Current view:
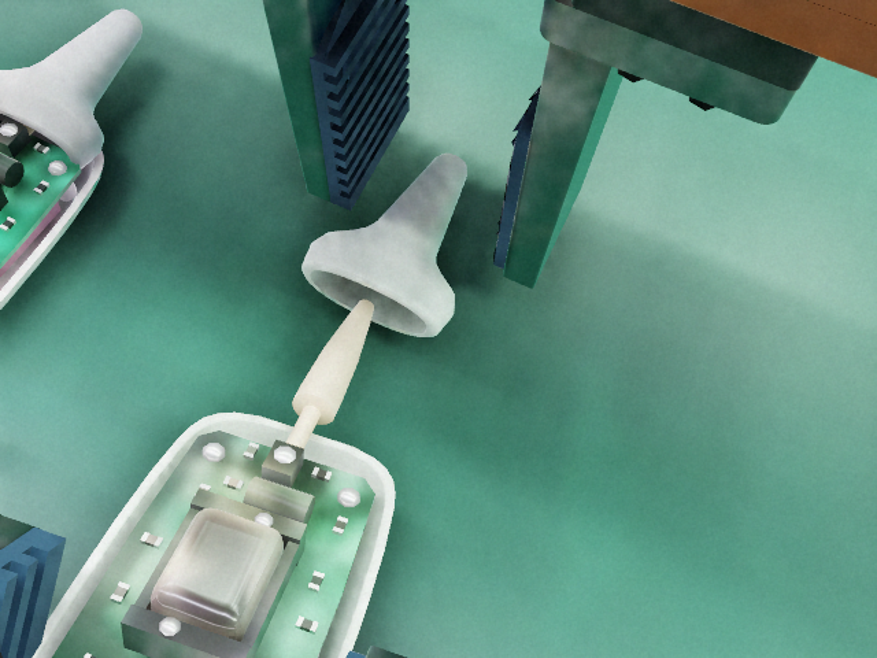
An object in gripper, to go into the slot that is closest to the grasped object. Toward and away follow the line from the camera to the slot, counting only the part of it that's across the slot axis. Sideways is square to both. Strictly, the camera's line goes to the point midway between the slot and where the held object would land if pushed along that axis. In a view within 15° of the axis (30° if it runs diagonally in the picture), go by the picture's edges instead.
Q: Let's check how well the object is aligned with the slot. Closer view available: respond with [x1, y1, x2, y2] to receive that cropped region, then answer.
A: [280, 200, 480, 400]
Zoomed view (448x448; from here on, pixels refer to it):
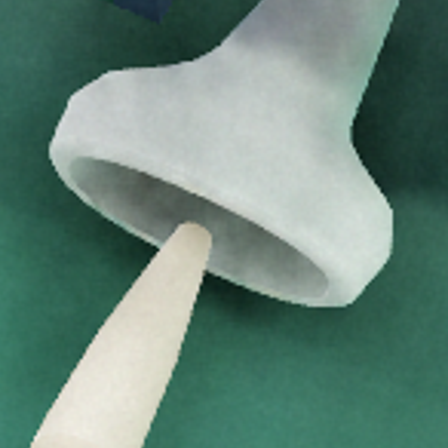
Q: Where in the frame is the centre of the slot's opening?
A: x=198, y=226
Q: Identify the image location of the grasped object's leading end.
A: x=194, y=236
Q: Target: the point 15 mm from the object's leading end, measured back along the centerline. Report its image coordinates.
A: x=125, y=372
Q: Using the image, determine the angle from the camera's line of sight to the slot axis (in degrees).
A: 62 deg
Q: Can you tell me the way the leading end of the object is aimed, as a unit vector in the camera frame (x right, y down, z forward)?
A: [0.27, -0.64, 0.72]
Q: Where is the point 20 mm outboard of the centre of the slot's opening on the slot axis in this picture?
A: x=66, y=439
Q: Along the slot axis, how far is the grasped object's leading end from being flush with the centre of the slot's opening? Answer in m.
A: 0.001 m
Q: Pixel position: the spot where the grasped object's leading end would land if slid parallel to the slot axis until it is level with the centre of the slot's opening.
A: x=203, y=222
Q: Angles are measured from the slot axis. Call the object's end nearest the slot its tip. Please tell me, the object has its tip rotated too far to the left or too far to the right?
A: Too far to the left.
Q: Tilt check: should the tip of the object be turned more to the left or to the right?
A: right
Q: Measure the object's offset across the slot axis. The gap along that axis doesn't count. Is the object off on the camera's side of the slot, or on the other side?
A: the camera's side
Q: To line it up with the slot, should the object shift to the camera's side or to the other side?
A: the other side
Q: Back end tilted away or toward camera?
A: toward
